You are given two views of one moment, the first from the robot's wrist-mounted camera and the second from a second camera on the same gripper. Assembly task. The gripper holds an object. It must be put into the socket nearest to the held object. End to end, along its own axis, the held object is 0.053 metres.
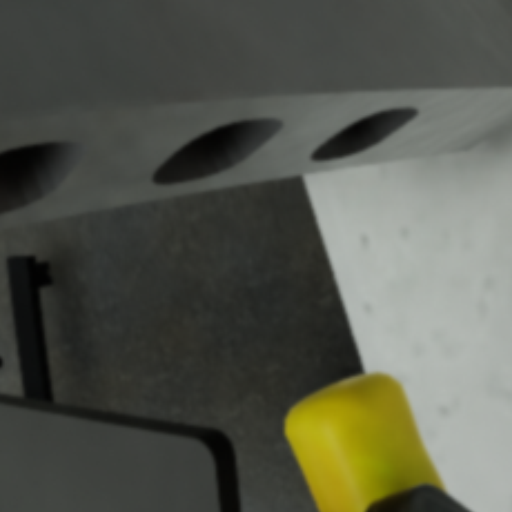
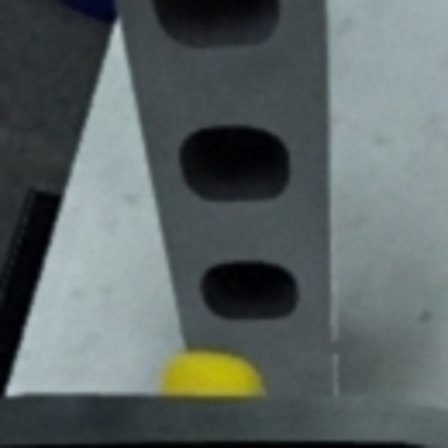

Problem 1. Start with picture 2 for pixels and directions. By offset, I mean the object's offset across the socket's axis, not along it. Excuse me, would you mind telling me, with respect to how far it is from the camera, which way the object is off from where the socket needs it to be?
Too far from the camera

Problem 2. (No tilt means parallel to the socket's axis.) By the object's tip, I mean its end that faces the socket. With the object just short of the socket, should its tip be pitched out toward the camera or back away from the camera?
Back away from the camera

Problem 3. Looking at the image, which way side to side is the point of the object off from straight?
Right

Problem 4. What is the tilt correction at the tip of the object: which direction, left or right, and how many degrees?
Left, 3.2°

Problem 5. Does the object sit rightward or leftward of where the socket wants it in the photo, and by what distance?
Leftward, 1.5 mm
